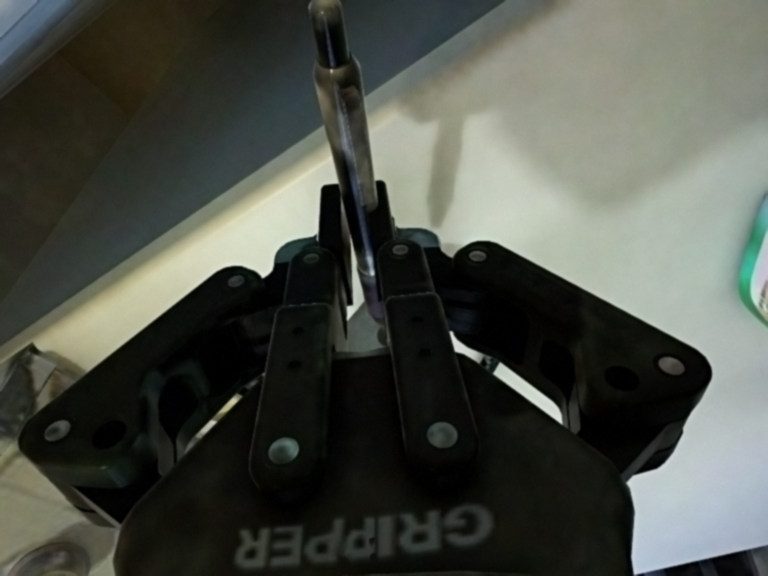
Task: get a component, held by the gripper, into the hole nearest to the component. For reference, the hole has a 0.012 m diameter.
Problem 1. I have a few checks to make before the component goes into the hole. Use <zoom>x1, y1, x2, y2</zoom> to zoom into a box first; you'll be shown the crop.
<zoom>350, 280, 450, 380</zoom>
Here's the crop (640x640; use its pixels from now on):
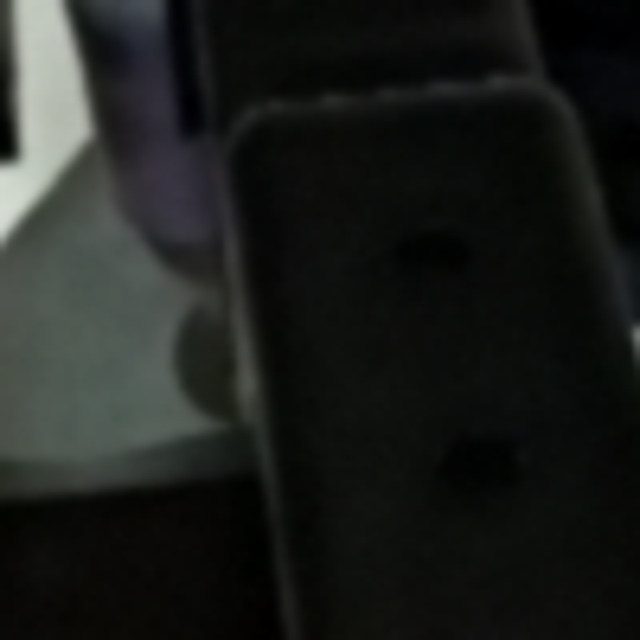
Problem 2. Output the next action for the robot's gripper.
Tilt the component's back end 5 degrees left, pivoting on its leading end. Shift the component 1.2 mm right and 1.4 mm away from the camera. Then push it straight in.
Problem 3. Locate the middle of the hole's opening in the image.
(253, 351)
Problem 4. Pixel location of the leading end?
(207, 273)
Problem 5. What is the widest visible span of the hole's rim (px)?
162 px
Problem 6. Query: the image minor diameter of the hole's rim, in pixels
148 px
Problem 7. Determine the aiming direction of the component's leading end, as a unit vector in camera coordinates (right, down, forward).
[0.07, 0.49, 0.87]
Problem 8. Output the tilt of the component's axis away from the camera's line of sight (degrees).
26 degrees
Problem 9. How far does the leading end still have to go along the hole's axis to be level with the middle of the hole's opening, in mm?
17.9 mm
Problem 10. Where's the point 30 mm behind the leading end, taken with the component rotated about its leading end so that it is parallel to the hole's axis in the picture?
(132, 68)
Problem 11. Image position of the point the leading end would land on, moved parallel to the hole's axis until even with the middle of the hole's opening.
(245, 374)
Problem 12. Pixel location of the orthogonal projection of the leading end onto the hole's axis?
(217, 249)
